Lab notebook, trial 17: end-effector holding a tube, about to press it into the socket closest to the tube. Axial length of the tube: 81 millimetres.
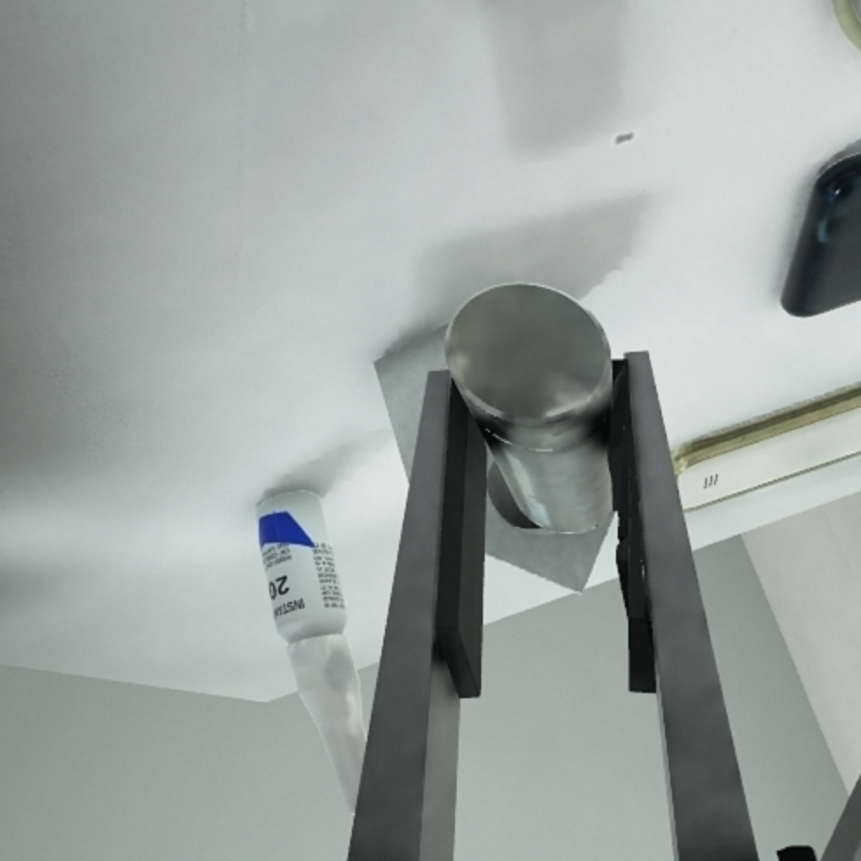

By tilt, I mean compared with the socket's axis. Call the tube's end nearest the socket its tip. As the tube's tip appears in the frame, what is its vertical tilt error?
Tip tilted down

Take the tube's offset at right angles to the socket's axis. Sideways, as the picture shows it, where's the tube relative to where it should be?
Too far right

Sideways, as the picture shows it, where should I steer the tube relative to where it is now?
Further left

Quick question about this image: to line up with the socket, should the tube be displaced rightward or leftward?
It should be displaced leftward.

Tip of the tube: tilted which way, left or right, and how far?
13° to the right

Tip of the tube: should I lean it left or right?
Left.
